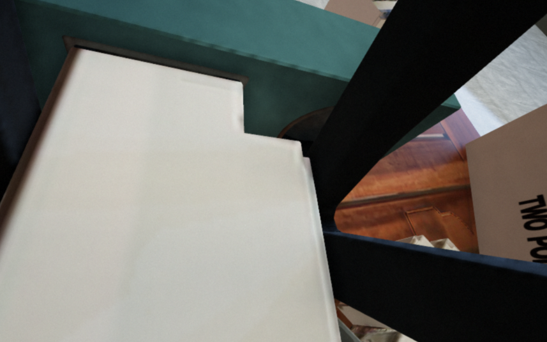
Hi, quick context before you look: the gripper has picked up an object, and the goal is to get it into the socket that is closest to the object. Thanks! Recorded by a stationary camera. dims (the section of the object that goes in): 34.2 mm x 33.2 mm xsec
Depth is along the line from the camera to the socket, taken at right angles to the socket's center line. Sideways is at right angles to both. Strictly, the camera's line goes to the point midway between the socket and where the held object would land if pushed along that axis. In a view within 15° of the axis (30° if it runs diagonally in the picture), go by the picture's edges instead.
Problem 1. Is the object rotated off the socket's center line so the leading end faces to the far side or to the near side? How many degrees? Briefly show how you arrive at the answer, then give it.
If it were straight, the object would be seen about 53° from end-on
It's seen about 52° from end-on
Its rear end leans 53 - 52 = 1° to the near side, so its leading end points to the far side
=> Far side, 1°
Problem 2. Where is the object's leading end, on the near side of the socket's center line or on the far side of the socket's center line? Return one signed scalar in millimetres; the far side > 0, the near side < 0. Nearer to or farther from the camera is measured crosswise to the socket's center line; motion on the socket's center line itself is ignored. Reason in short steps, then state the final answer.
Leading end at [161, 113], socket at [160, 113]
Gap along the axis ≈ 1.8 mm
Pushed straight in, it lands at [161, 107]
Its miss has a component of 5.7 px to the near side
Scale that way ≈ 2.32 px/mm
Offset = 5.7 / 2.32 = 2.5 mm
=> -2.5
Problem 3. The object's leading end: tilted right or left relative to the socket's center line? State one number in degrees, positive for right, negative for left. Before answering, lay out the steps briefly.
Leading end at [161, 113]
30 mm back along its center line: [142, 231]
If it were straight, that would be at [143, 231]
The difference has a component of 1.5 px left
At about 5.31 px/mm, that's 1.5 / 5.31 = 0.3 mm
Its rear end leans asin(0.3 / 30) = 1° that way, so its leading end points right
=> 1
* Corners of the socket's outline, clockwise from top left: [73, 44], [240, 80], [209, 152], [97, 138]
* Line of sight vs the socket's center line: 53°
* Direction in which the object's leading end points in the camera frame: [-0.05, -0.86, 0.50]
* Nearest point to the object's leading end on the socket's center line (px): [159, 118]
